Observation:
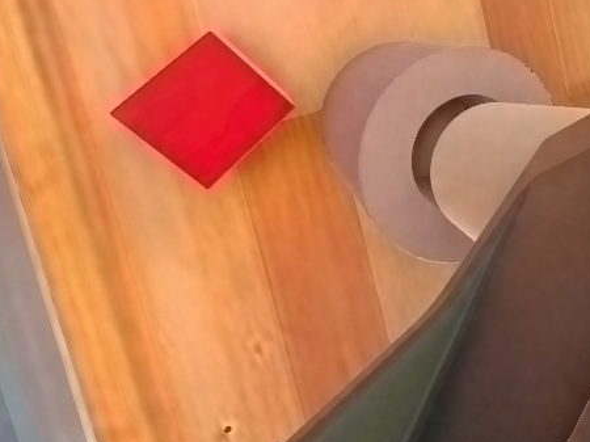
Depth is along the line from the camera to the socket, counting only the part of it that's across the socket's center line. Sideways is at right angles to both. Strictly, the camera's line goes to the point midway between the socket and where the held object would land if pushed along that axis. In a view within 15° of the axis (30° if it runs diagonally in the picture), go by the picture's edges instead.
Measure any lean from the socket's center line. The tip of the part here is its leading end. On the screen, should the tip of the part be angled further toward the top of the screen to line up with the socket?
Yes
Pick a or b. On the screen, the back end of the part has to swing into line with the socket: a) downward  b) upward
a
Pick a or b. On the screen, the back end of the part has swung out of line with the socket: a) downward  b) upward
b
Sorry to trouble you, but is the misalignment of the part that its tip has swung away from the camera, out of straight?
Yes
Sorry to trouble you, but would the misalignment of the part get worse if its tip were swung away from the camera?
Yes
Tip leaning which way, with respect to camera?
Away from the camera.
